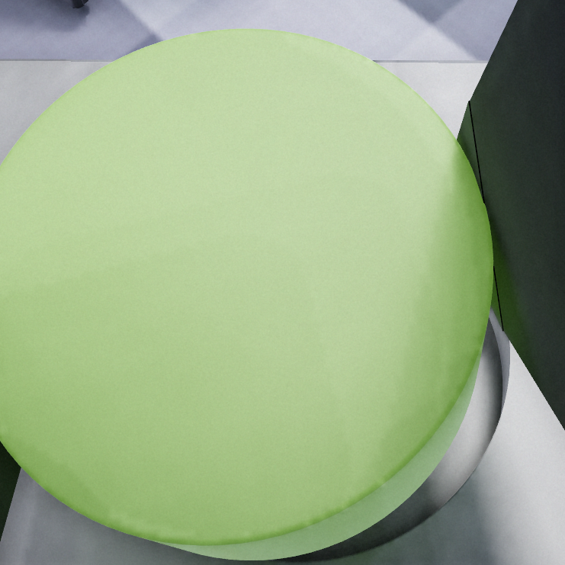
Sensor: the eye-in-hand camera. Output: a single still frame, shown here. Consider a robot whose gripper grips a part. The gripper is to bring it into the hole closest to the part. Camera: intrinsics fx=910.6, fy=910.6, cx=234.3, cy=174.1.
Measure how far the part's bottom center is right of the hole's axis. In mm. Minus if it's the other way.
-3.9

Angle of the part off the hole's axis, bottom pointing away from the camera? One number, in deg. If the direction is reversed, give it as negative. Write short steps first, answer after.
If it were straight, the part would be seen about 23° from end-on
It's seen about 19° from end-on
Its top leans 23 - 19 = 4° toward the camera, so its bottom points away from the camera
Answer: 4

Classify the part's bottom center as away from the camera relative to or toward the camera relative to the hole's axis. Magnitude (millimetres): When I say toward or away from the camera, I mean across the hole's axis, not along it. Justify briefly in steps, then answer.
Bottom at x=252, y=321, hole at x=294, y=339
Gap along the axis ≈ 16.9 mm
Pushed straight in, it lands at x=273, y=368
Its miss has a component of 19.2 px toward the camera
Scale that way ≈ 7.43 px/mm
Offset = 19.2 / 7.43 = 2.6 mm
Answer: Toward, 2.6 mm

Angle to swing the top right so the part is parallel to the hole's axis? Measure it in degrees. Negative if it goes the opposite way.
2

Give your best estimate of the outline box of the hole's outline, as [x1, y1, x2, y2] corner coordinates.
[96, 160, 510, 561]

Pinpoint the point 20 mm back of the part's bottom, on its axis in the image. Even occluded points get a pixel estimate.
x=215, y=258

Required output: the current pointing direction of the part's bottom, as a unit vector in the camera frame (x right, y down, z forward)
[0.19, 0.43, 0.88]

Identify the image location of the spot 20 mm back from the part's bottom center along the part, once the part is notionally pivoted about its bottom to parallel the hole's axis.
x=217, y=244
